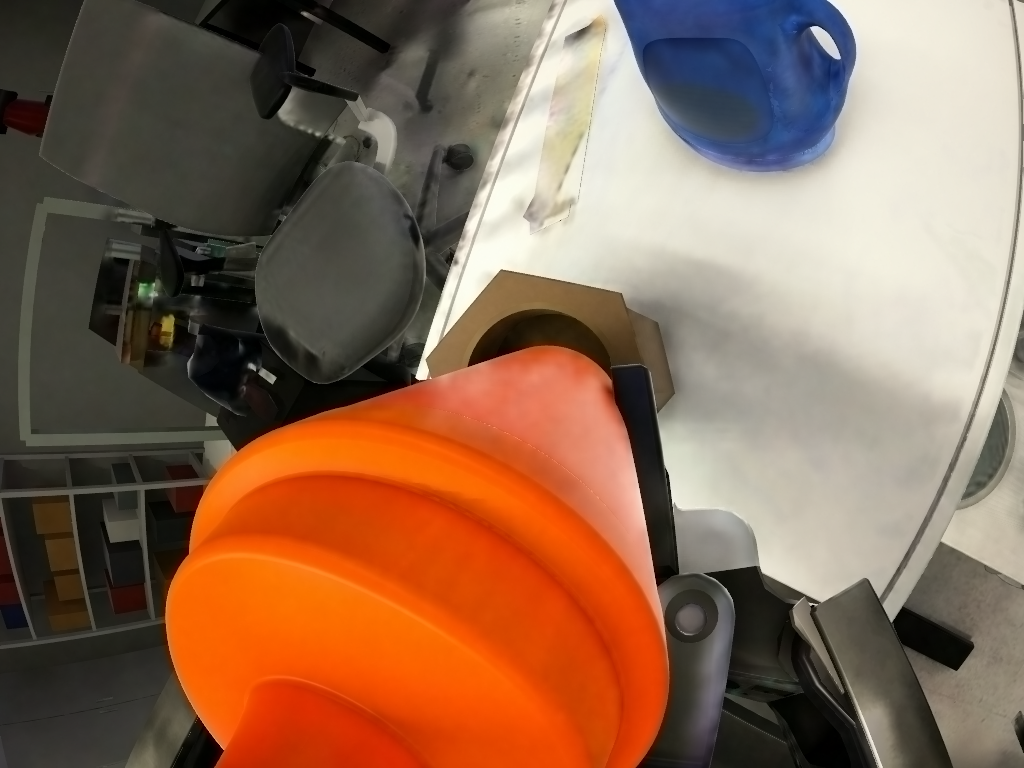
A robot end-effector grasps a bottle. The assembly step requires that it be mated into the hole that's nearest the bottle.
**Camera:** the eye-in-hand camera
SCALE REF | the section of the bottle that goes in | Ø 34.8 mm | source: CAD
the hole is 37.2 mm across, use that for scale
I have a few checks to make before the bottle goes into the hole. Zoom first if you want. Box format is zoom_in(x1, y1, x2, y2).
zoom_in(370, 250, 850, 730)
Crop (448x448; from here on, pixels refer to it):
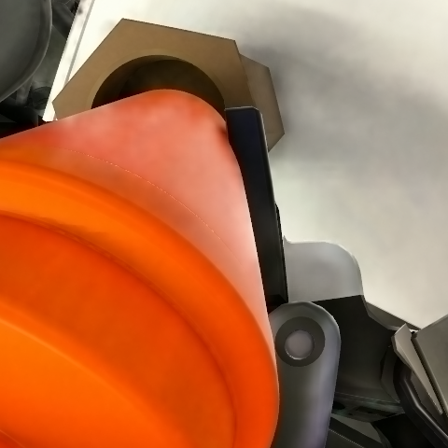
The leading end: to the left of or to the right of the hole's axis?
Right
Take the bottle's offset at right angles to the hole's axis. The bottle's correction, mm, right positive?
-3.1 mm
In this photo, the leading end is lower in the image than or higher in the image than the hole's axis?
Lower
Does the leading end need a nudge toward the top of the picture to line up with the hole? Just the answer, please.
Yes
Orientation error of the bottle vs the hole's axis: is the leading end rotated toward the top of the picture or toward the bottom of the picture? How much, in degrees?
Up, 1°
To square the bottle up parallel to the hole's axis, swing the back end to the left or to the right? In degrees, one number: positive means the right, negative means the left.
0
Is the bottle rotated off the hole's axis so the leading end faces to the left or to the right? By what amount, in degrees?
0°
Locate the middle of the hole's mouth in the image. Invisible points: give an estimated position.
[157, 126]
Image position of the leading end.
[166, 159]
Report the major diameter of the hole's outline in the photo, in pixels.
141 px
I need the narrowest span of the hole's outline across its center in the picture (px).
138 px
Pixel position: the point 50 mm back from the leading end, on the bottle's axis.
[125, 229]
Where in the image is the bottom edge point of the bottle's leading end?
[165, 224]
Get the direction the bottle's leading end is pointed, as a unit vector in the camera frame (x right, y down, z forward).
[0.19, -0.12, 0.97]
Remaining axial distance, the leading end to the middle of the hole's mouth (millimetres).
Can't tell exactly from nearly end-on: roughly 4 to 16 mm. A look from the side would help.
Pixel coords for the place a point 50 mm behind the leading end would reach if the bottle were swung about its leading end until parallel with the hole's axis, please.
[126, 224]
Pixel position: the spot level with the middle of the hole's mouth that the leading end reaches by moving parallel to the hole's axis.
[169, 154]
